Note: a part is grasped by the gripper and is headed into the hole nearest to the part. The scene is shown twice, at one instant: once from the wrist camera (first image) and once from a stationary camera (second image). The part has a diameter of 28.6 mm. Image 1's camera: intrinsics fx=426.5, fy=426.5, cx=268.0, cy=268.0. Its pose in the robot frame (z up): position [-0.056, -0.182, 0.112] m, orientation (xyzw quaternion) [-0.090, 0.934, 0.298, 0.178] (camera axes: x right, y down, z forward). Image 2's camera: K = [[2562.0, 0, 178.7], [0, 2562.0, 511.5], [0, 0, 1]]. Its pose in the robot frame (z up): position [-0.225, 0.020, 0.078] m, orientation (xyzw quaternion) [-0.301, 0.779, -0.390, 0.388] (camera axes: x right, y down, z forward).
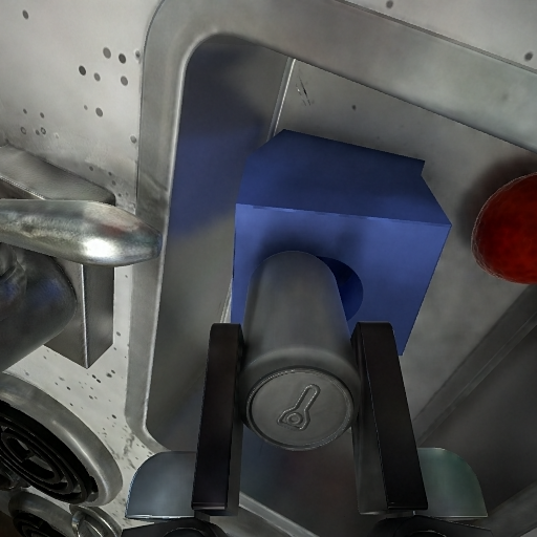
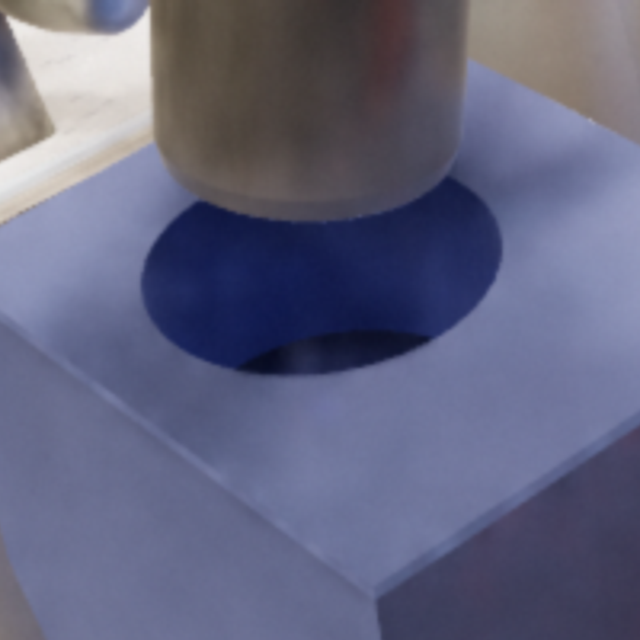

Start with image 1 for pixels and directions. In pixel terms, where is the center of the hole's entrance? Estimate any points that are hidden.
[314, 296]
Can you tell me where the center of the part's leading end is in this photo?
[292, 288]
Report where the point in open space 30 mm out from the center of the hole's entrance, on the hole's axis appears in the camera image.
[319, 362]
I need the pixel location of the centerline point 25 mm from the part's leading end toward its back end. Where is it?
[294, 332]
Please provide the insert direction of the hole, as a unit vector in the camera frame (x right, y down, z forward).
[0.05, -0.57, 0.82]
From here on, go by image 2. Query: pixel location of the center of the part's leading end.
[307, 150]
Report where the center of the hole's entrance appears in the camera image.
[319, 260]
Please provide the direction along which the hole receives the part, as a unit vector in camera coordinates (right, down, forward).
[0.16, 0.74, 0.65]
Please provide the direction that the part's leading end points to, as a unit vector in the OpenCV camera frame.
[0.02, 0.81, 0.59]
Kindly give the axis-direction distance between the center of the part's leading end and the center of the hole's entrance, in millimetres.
5.0
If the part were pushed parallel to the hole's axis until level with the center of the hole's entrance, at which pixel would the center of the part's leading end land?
[314, 195]
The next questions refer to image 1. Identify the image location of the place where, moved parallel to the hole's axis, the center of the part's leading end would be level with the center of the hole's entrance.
[292, 279]
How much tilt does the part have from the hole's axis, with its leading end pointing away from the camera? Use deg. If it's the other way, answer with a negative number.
9
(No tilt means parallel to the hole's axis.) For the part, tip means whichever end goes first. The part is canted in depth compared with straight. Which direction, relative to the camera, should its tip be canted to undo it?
Toward the camera
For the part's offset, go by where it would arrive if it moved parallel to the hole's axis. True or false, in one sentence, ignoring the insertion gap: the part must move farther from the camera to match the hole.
True, it must move farther from the camera.
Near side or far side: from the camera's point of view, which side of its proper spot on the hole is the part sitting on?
Near side
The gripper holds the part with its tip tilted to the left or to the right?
The tip is tilted to the left.
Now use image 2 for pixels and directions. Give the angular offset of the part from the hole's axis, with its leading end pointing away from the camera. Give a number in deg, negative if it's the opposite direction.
-5
